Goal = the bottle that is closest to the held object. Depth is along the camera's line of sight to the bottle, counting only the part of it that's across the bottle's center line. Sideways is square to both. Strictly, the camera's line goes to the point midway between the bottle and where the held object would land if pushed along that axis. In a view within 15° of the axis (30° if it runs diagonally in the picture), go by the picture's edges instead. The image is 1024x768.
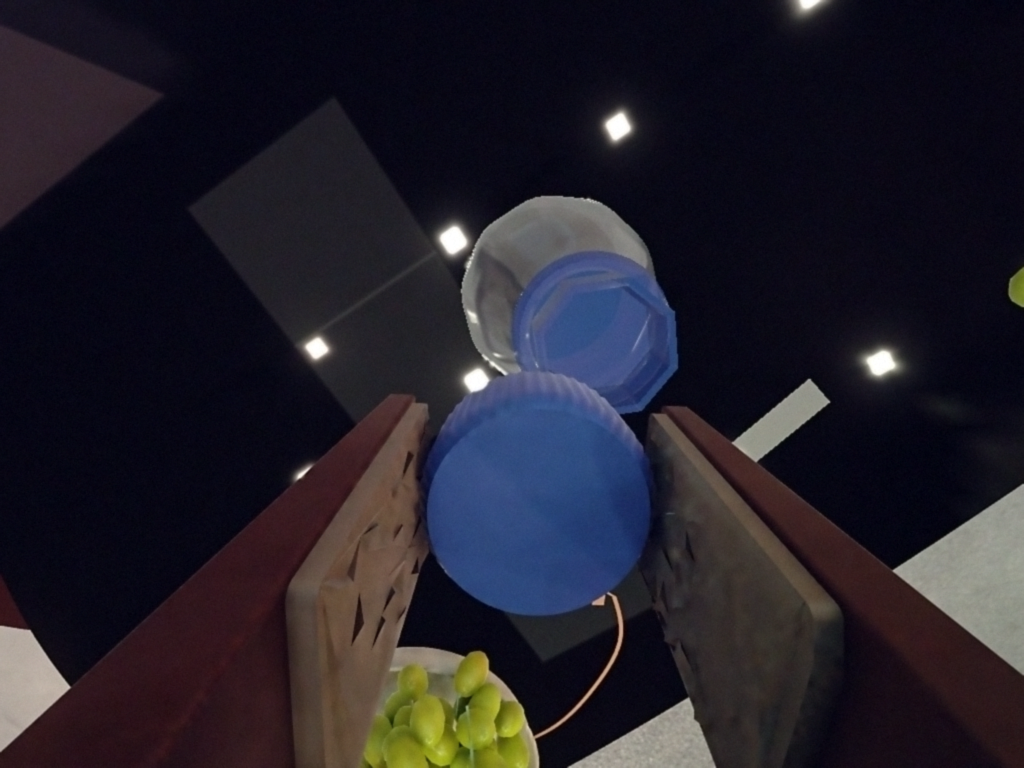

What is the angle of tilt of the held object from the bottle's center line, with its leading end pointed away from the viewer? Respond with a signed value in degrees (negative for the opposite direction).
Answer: 5
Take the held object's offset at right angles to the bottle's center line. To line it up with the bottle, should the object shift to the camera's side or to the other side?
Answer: the camera's side
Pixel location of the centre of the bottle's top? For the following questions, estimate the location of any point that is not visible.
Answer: (607, 350)
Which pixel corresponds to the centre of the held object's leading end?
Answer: (532, 467)
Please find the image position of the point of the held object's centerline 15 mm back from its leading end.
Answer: (538, 513)
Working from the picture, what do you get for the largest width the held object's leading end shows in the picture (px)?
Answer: 198 px
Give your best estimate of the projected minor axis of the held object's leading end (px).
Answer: 185 px
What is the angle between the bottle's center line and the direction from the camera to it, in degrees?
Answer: 17 deg
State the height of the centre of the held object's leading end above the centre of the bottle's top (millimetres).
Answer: 11.9 mm
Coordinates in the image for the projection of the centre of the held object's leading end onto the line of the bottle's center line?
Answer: (624, 369)
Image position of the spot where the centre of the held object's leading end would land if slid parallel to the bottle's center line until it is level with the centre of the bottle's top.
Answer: (529, 437)
